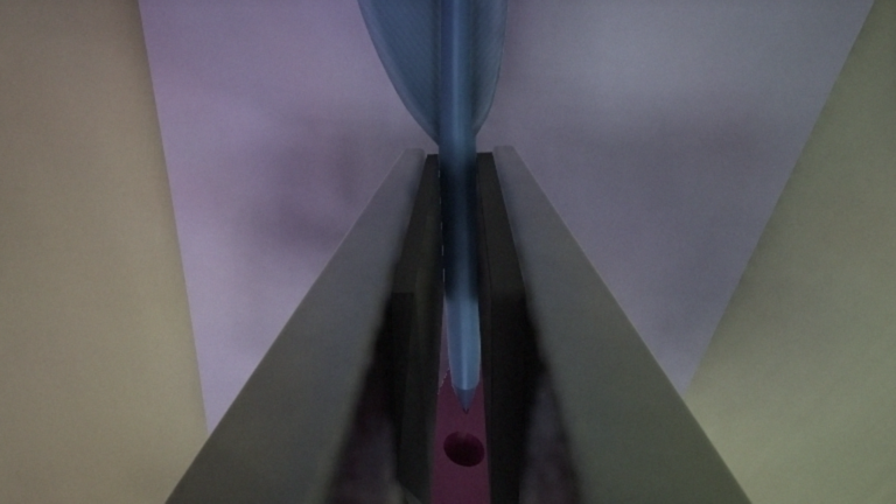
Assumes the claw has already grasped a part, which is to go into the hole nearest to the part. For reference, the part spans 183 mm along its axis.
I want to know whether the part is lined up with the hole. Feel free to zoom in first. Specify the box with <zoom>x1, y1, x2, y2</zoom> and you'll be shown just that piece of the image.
<zoom>350, 264, 590, 504</zoom>
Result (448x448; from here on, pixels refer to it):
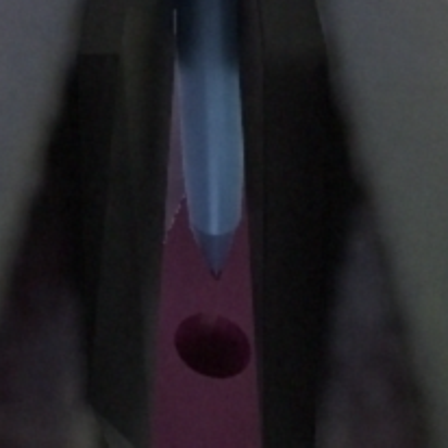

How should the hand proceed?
Tilt the part's rear end 16° right, pivoting on its leading end. Shift the part 2 mm right and 6 mm to the near side. Then slide it straight in.
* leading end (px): (216, 279)
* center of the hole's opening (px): (212, 344)
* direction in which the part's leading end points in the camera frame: [0.06, 0.91, 0.41]
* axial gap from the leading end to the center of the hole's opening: 3 mm
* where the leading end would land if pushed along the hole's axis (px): (210, 298)
